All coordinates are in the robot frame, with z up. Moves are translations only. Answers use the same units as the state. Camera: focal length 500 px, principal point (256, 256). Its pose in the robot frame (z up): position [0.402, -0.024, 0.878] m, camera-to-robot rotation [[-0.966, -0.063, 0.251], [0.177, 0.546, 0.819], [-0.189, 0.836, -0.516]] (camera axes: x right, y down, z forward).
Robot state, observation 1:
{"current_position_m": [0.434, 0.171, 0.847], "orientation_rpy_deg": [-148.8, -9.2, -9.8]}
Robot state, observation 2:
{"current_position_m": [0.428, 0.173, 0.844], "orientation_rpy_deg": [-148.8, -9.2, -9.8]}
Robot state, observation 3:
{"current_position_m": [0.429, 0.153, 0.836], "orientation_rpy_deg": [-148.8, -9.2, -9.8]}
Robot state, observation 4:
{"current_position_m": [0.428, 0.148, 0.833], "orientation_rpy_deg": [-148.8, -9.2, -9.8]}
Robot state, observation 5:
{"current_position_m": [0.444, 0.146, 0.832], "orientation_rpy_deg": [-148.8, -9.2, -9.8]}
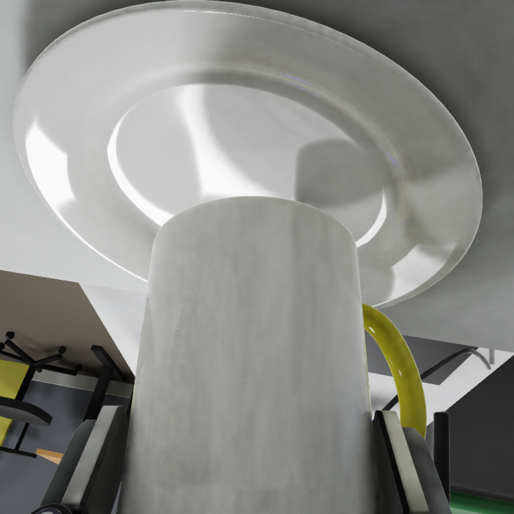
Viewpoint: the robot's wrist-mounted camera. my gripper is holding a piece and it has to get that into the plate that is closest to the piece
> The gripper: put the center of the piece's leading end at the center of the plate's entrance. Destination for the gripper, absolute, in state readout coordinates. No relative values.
[0.454, 0.145, 0.817]
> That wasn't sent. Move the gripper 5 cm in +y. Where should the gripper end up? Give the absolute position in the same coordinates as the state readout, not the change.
[0.444, 0.196, 0.832]
